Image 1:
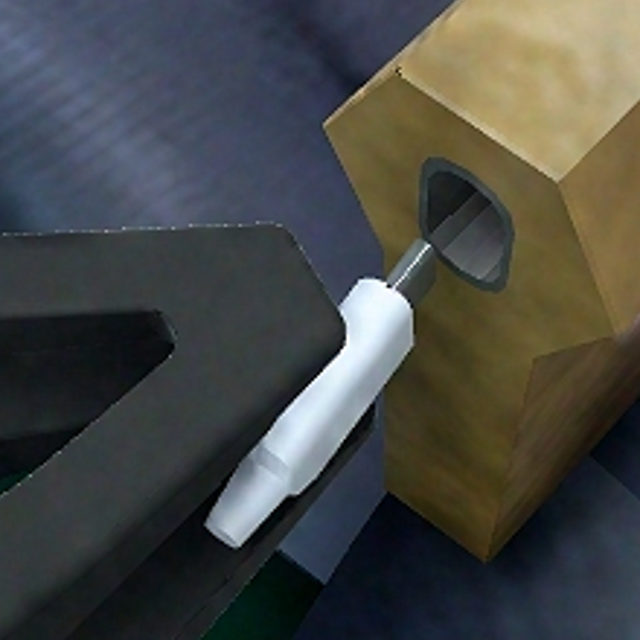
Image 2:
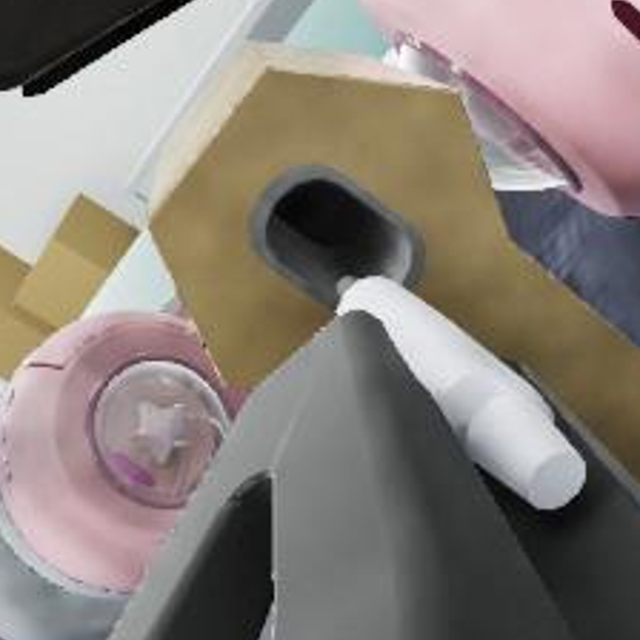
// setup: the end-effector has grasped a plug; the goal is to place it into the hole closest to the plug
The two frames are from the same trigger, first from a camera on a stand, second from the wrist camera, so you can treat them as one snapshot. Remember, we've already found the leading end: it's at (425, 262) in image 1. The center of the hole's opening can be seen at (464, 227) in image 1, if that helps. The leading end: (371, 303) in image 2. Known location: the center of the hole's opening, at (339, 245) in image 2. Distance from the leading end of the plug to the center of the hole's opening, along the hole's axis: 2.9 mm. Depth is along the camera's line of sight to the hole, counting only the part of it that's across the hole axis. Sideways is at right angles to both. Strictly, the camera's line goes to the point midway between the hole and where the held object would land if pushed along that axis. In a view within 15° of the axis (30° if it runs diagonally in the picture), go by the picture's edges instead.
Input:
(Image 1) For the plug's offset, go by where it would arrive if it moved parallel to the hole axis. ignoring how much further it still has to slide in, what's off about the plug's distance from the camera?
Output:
it's too far

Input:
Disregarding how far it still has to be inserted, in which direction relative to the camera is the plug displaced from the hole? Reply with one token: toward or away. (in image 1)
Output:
away
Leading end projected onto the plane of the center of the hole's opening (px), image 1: (443, 243)
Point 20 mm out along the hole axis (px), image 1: (327, 364)
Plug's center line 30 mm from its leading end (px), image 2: (522, 447)

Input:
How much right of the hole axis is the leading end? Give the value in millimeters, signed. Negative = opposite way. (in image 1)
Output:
-0.3
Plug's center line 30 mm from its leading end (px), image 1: (249, 497)

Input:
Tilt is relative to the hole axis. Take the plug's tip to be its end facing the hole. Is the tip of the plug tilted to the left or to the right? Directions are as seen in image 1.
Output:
The tip is tilted to the left.

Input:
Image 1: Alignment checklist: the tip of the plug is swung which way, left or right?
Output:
left

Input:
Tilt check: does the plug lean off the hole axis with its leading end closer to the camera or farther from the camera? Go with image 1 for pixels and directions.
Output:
Closer
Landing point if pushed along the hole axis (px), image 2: (366, 293)

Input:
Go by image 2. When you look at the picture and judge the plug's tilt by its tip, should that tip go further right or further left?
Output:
The tip should go further right.
